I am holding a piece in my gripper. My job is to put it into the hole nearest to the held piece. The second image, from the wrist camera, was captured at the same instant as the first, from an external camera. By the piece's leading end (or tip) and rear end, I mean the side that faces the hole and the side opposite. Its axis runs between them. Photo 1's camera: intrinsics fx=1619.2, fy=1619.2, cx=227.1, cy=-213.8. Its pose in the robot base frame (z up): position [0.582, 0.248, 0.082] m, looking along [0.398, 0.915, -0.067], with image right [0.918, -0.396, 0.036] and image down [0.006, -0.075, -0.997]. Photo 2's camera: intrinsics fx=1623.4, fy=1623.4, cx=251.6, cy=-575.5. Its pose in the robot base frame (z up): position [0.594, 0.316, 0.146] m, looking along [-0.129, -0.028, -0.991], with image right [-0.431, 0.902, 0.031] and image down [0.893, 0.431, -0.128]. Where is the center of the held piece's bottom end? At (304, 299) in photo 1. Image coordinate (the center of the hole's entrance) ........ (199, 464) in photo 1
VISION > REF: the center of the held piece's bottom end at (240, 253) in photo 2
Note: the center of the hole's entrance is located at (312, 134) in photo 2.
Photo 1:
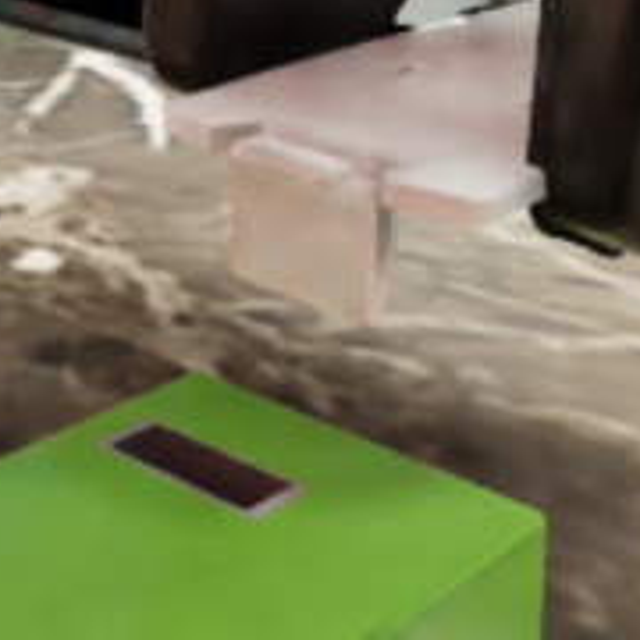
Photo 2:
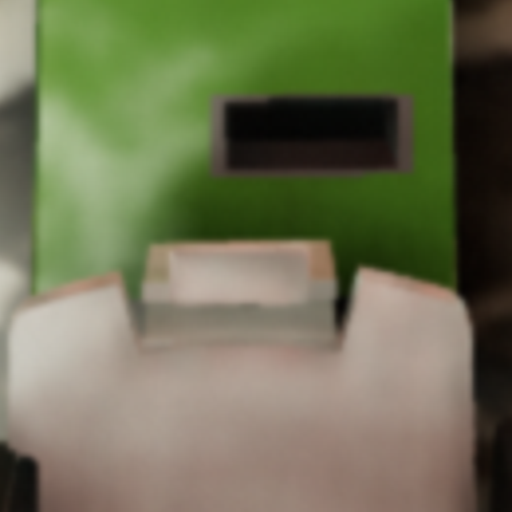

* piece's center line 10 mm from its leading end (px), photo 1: (313, 139)
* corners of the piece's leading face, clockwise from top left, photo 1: (228, 278), (249, 270), (384, 320), (365, 330)
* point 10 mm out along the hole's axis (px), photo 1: (204, 307)
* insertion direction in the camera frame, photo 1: [-0.04, 1.00, 0.07]
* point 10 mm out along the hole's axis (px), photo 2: (323, 185)
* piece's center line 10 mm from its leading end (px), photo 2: (240, 322)
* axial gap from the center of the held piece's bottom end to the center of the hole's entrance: 11.0 mm
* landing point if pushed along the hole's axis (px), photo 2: (236, 190)
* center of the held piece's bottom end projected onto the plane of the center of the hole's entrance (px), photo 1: (297, 473)

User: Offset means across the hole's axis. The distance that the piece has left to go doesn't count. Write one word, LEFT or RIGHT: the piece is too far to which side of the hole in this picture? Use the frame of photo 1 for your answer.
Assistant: RIGHT

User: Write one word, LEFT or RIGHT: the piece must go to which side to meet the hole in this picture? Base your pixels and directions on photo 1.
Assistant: LEFT

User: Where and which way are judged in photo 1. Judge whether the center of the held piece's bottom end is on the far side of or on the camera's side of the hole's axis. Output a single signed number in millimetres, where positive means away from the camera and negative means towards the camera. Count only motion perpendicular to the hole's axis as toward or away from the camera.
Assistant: -0.5

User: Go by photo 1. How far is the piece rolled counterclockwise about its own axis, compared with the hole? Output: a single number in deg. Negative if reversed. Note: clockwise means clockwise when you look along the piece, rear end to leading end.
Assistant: 1

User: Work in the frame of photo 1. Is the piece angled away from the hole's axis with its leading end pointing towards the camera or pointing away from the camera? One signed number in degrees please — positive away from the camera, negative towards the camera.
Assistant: 1

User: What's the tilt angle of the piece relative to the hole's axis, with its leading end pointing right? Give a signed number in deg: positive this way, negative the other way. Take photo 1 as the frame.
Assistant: -1

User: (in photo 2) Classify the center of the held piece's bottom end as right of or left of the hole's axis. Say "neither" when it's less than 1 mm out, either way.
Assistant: left

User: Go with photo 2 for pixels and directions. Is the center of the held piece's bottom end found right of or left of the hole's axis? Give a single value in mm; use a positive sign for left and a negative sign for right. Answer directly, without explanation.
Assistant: 5.5
